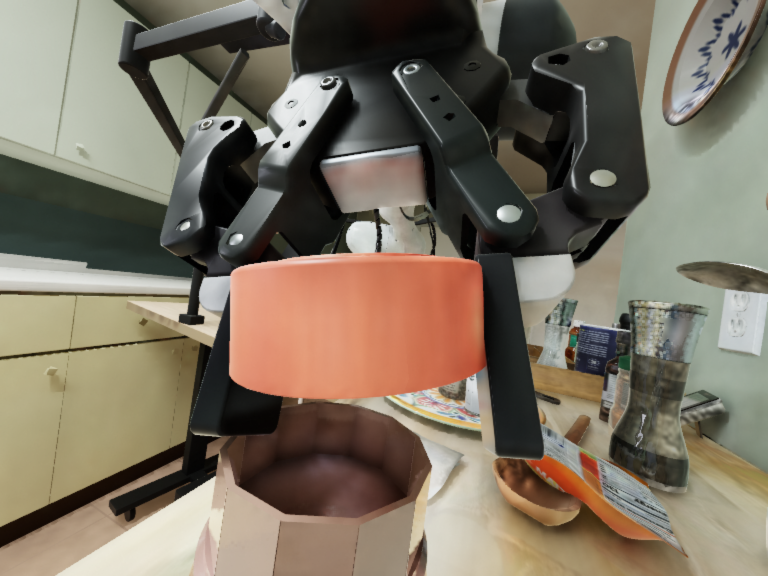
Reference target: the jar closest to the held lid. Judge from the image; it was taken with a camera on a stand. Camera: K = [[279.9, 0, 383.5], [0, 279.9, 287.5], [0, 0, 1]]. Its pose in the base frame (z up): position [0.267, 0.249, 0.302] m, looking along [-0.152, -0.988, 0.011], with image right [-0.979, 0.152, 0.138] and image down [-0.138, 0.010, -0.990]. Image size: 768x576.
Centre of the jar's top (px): (332, 442)
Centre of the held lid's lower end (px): (363, 353)
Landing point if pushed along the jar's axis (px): (349, 453)
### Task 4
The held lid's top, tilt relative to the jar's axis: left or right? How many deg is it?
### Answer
10° left
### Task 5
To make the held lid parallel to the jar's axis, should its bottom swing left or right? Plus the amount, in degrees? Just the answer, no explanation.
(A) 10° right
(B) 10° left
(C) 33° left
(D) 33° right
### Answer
B
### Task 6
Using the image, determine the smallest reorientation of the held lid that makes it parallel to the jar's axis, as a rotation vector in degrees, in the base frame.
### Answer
[-1, -10, 0]
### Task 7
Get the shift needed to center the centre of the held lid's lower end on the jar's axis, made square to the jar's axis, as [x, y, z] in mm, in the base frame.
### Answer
[4.2, -4.3, 0.0]
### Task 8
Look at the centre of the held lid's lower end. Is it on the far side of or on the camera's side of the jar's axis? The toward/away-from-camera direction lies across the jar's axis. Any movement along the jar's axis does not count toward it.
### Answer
Camera's side
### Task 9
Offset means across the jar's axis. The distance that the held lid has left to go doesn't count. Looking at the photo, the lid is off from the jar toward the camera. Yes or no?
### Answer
Yes
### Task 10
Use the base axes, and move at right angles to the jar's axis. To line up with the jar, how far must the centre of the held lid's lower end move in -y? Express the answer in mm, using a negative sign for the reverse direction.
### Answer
4.3
